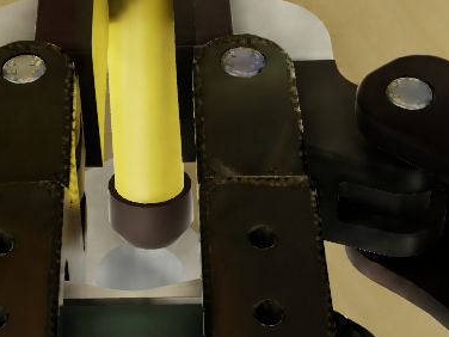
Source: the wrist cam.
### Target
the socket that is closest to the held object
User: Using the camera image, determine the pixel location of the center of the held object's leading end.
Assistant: (151, 231)
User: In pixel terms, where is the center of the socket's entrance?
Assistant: (140, 277)
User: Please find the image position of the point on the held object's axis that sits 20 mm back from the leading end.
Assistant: (146, 125)
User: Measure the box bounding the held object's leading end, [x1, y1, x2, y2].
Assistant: [115, 211, 188, 253]
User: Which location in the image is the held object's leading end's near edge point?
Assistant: (150, 253)
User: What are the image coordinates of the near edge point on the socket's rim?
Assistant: (139, 315)
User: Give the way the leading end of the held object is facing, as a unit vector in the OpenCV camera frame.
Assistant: [0.06, 0.92, 0.38]
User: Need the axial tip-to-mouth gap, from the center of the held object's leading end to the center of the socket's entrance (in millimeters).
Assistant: 9
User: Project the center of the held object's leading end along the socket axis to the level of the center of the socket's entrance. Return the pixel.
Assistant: (150, 267)
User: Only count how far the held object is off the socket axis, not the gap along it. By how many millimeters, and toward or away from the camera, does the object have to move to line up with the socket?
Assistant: 2 mm toward the camera.
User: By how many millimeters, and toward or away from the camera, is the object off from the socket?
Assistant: 2 mm away from the camera.
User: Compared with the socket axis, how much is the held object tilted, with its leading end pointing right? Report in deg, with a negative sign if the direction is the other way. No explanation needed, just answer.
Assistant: 4
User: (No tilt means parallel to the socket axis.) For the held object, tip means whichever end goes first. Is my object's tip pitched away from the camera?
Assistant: No.
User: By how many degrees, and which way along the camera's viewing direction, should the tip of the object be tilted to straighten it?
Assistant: 16° away from the camera
